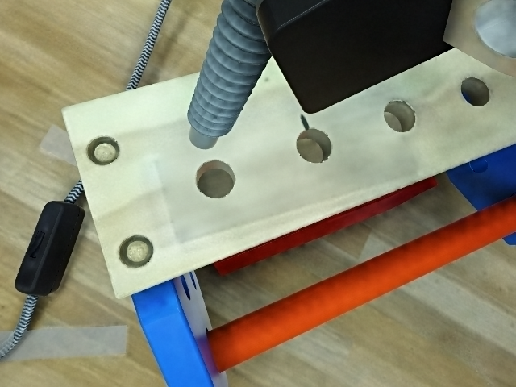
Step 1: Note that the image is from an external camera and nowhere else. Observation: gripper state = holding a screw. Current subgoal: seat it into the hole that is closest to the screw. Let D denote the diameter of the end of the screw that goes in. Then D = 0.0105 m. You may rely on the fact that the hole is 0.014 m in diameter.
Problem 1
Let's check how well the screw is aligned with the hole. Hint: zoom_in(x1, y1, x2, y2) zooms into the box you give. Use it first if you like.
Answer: zoom_in(70, 0, 350, 280)
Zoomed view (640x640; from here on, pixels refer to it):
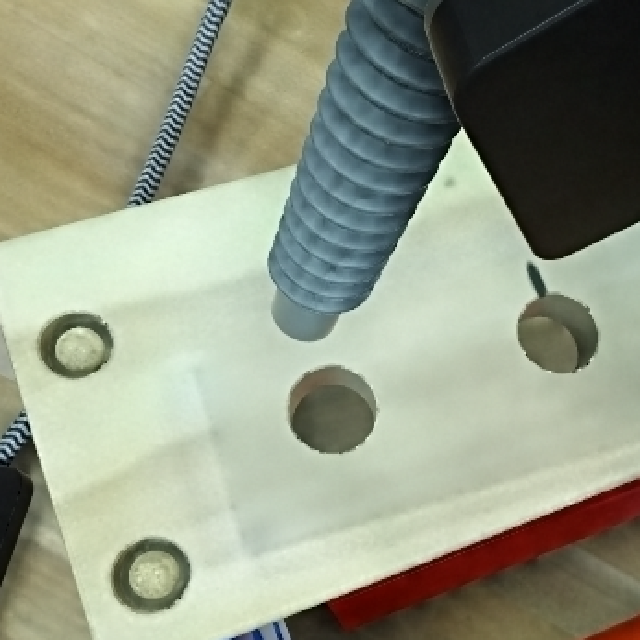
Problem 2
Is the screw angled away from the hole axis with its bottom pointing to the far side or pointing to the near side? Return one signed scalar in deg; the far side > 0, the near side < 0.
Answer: -12
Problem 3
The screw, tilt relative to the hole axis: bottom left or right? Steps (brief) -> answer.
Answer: Bottom at (302, 316)
30 mm back along its center line: (395, 100)
If it were straight, that would be at (280, 155)
The difference has a component of 121.4 px right
At about 13.38 px/mm, that's 121.4 / 13.38 = 9.1 mm
Its tail end leans asin(9.1 / 30) = 18° that way, so its bottom points left
Answer: Left
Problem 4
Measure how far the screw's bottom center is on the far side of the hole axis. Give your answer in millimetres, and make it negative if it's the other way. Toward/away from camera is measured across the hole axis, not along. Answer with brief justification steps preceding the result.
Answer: Bottom at (302, 316), hole at (333, 409)
Gap along the axis ≈ 30.1 mm
Pushed straight in, it lands at (312, 390)
Its miss has a component of 20.6 px to the far side
Scale that way ≈ 6.12 px/mm
Offset = 20.6 / 6.12 = 3.4 mm
Answer: 3.4
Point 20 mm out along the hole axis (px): (331, 370)
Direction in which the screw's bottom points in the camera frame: [-0.40, 0.41, 0.82]
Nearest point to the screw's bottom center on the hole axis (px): (331, 342)
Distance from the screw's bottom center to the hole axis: 4.5 mm
